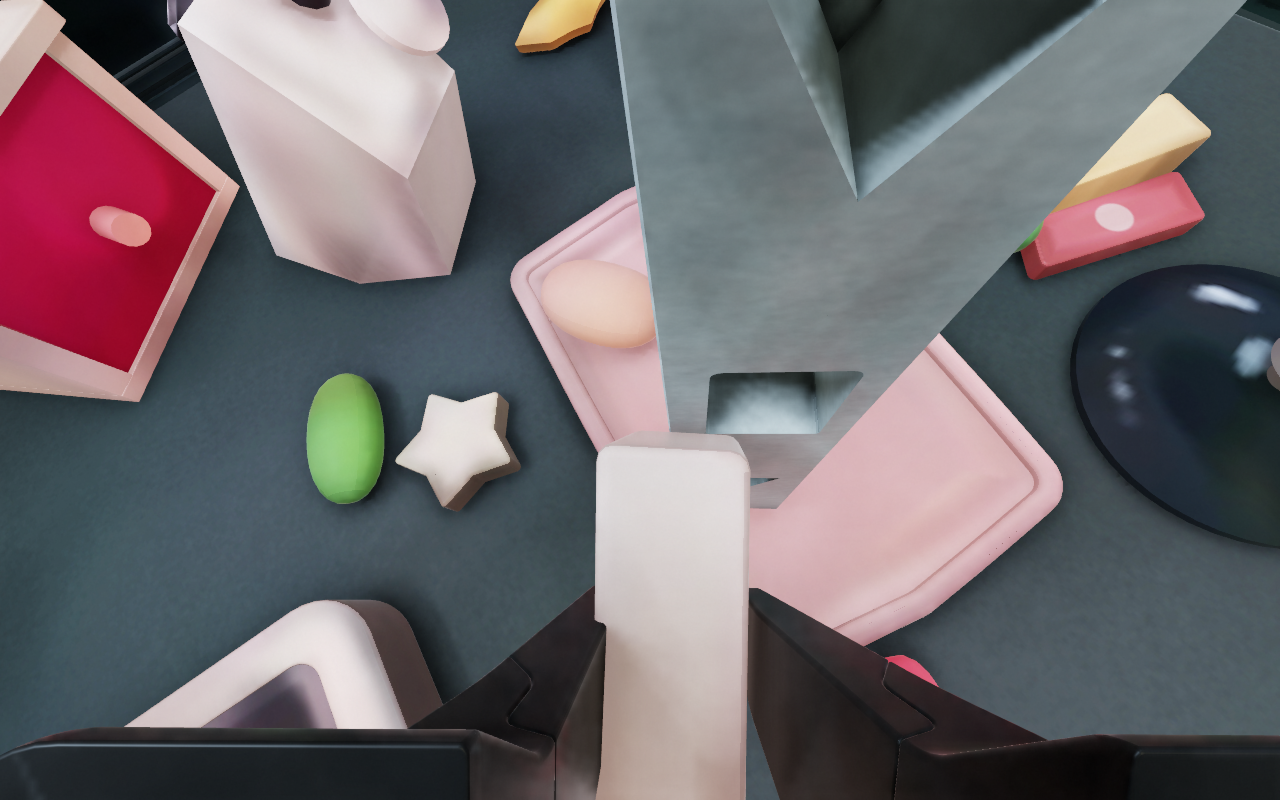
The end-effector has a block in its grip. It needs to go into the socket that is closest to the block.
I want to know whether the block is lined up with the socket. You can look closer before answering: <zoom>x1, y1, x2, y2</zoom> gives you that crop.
<zoom>220, 60, 960, 800</zoom>
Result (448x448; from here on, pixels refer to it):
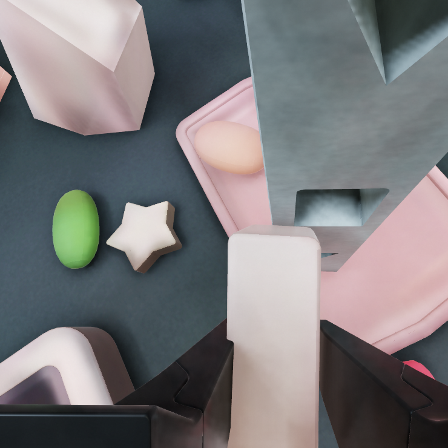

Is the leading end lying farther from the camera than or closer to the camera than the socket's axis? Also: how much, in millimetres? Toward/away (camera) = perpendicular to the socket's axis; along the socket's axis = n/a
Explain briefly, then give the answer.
Leading end at (277, 228), socket at (334, 210)
Gap along the axis ≈ 7.8 mm
Pushed straight in, it lands at (277, 203)
Its miss has a component of 8.2 px closer to the camera
Scale that way ≈ 1.12 px/mm
Offset = 8.2 / 1.12 = 7.3 mm
So: 7.3 mm closer

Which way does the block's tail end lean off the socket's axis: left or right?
Left

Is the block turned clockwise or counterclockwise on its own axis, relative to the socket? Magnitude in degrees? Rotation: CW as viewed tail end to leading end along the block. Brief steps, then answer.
Across its leading end, its midline runs from (240, 227) to (315, 229)
Matched to the socket, that would run from (239, 227) to (315, 229)
So it's rolled about 2° counterclockwise
So: 2° counterclockwise

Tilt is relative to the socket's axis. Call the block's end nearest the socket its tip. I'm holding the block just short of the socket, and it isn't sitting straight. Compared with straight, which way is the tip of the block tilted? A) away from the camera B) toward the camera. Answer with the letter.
B

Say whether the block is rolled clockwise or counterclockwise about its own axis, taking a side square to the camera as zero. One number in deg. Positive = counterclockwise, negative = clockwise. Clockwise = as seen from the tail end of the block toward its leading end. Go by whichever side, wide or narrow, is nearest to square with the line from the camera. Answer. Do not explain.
4

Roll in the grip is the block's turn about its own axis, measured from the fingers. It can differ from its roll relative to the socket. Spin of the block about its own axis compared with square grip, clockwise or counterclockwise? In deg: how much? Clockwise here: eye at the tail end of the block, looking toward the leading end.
10° counterclockwise

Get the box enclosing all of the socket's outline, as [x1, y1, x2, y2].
[293, 188, 391, 226]

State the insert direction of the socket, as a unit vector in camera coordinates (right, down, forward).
[0.03, -0.94, 0.35]

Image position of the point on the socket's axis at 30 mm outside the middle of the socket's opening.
(340, 309)
